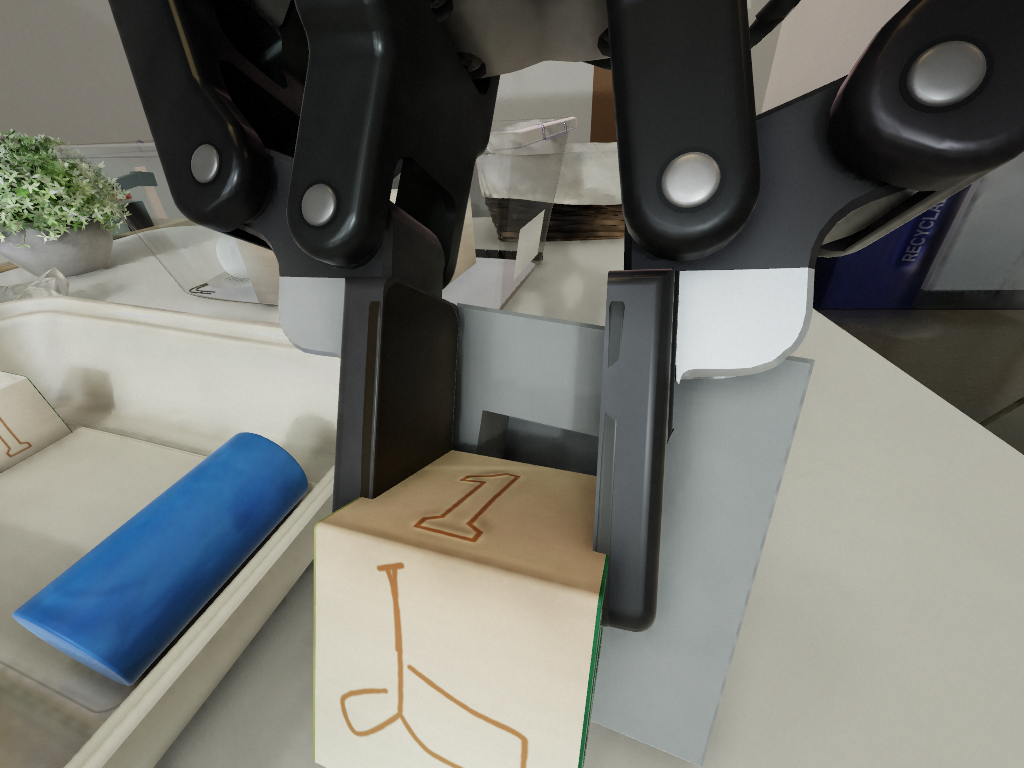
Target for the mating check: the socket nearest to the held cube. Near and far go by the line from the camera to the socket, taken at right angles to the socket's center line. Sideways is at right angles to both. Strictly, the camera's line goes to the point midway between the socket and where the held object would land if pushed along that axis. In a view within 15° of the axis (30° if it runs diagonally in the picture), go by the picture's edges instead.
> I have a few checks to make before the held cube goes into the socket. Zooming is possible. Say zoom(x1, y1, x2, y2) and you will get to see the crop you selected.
zoom(340, 310, 790, 760)
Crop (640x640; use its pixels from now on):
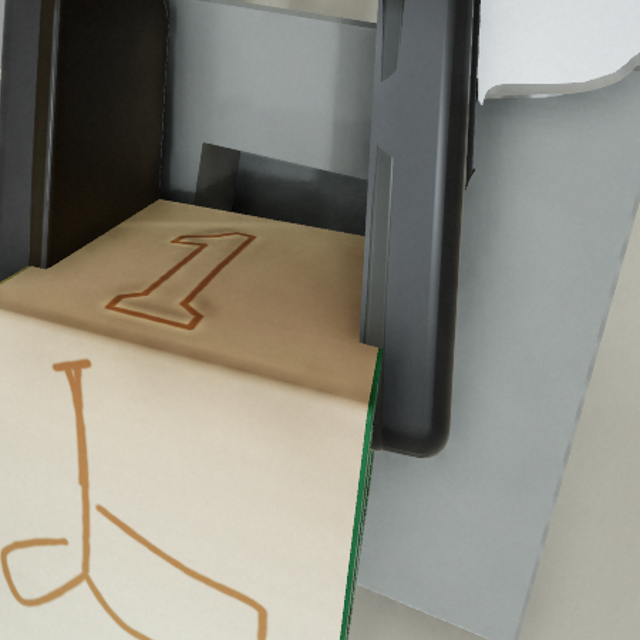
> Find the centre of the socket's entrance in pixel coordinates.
(301, 290)
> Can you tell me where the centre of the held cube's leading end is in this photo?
(255, 338)
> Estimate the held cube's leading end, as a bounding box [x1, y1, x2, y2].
[134, 195, 400, 489]
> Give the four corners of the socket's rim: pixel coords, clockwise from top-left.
(202, 142), (459, 201), (404, 446), (169, 365)
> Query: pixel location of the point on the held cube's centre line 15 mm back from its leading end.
(209, 417)
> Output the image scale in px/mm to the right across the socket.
8.4
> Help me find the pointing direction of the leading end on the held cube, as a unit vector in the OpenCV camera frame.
[0.30, -0.13, 0.95]
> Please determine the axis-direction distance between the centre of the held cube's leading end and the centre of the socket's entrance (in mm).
5.3
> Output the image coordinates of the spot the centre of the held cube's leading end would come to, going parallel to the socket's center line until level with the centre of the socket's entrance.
(266, 318)
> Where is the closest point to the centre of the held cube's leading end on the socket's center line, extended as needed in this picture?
(291, 309)
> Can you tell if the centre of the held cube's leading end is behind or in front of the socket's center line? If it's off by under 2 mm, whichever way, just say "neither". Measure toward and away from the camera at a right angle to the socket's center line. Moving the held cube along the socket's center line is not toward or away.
behind
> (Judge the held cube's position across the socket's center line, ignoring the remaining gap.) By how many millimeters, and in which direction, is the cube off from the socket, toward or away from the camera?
5.7 mm away from the camera
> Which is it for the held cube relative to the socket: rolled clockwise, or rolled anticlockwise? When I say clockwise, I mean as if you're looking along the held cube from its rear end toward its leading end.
anticlockwise
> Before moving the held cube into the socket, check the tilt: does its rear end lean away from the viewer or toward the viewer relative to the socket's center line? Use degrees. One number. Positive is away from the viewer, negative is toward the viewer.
1
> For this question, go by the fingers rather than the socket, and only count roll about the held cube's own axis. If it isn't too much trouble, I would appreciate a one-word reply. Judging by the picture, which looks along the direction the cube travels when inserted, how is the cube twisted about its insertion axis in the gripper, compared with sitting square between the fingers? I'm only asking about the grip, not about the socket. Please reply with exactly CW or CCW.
CW
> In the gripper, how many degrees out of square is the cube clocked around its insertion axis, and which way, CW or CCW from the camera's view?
3° CW
